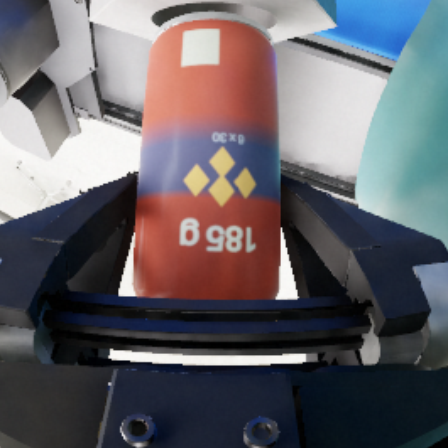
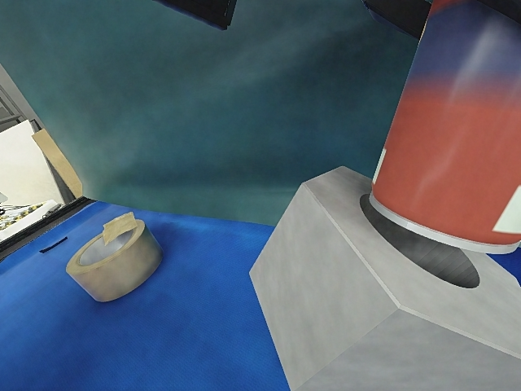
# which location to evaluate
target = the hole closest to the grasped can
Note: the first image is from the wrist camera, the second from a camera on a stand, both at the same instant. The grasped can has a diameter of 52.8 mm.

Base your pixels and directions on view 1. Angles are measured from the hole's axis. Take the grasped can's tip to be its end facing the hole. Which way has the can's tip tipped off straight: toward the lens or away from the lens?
Away from the lens, by 18°.
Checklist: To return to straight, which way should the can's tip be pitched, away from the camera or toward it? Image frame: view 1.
The tip should be pitched 18° toward the camera.
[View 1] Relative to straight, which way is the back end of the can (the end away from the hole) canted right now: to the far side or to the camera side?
Camera side
